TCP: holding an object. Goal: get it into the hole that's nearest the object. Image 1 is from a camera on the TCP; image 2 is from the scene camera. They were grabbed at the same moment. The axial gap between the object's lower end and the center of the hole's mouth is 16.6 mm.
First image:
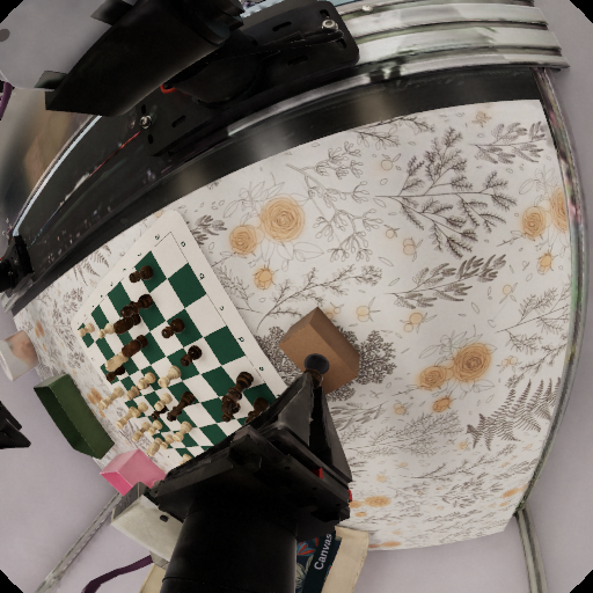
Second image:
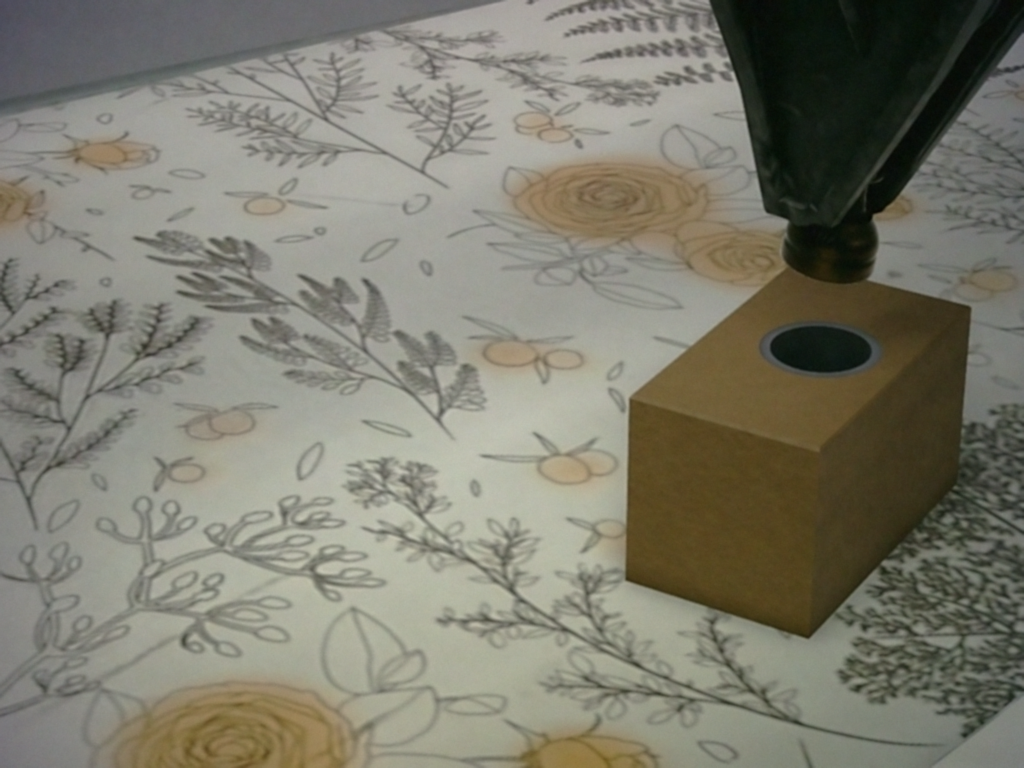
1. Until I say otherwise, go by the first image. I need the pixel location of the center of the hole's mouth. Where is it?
[316, 364]
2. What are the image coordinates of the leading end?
[312, 376]
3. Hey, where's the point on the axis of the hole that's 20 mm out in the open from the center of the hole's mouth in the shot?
[311, 378]
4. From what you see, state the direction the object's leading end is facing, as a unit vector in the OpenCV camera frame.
[0.33, -0.45, 0.83]
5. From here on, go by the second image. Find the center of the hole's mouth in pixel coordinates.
[820, 348]
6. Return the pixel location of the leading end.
[826, 261]
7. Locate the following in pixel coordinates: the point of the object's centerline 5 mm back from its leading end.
[832, 236]
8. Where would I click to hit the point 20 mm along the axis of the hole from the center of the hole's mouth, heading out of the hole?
[826, 244]
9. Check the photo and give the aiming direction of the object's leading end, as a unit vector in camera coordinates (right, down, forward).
[-0.16, 0.85, 0.50]
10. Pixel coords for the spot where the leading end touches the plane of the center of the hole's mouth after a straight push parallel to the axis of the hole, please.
[821, 348]
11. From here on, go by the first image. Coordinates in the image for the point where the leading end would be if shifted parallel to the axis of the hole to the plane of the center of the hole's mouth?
[316, 364]
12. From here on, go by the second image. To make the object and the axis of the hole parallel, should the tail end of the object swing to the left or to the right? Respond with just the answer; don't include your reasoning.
Left
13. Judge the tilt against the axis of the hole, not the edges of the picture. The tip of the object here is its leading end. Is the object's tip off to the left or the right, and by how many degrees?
The left, 9°
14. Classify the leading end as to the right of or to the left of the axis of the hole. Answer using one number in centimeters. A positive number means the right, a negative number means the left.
0.0
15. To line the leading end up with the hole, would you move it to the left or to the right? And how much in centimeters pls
0.0 cm
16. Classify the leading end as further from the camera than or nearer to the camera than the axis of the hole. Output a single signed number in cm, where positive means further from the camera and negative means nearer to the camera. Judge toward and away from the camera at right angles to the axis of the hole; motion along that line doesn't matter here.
0.0
